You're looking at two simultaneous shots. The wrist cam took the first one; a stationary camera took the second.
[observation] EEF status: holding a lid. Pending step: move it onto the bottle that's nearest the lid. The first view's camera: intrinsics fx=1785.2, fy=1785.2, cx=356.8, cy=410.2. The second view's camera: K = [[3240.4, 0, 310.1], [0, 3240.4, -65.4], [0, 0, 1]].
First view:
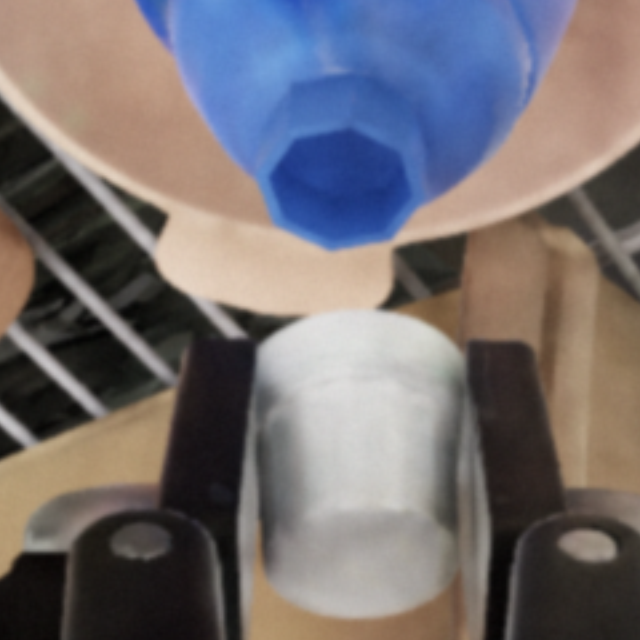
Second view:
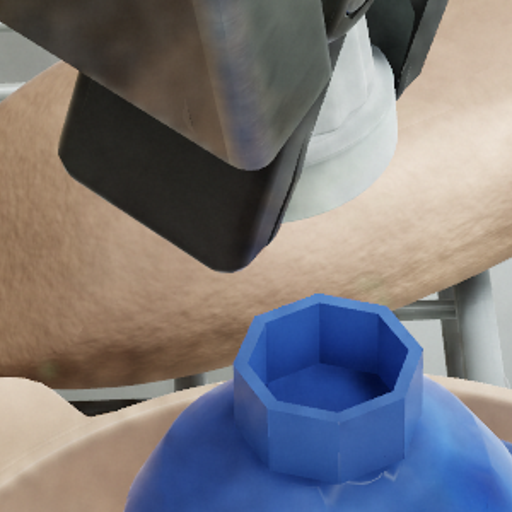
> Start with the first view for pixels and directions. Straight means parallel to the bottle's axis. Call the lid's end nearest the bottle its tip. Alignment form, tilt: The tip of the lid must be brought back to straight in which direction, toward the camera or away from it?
The tip must be brought back 5° away from the camera.

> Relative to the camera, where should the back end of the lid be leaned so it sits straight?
Toward the camera

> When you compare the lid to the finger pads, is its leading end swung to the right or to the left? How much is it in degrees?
2 deg left

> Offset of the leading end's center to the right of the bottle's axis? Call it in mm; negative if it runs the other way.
3

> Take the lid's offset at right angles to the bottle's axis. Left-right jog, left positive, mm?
3 mm

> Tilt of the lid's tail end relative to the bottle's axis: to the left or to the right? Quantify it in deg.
4 deg right

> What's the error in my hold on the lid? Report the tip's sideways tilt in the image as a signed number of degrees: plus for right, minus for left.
-4°

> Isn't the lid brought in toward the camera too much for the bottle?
No

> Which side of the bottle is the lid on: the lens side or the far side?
the far side
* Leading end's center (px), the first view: (353, 385)
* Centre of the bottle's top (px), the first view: (340, 186)
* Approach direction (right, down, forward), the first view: [0.04, -0.72, 0.69]
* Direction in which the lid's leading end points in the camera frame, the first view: [-0.04, -0.78, 0.63]
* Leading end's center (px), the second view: (275, 145)
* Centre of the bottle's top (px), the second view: (329, 356)
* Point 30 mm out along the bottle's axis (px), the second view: (327, 126)
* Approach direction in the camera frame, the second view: [0.01, 0.82, 0.57]
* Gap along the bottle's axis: 28 mm
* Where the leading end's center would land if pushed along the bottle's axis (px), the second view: (280, 356)
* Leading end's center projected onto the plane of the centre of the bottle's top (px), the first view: (363, 216)
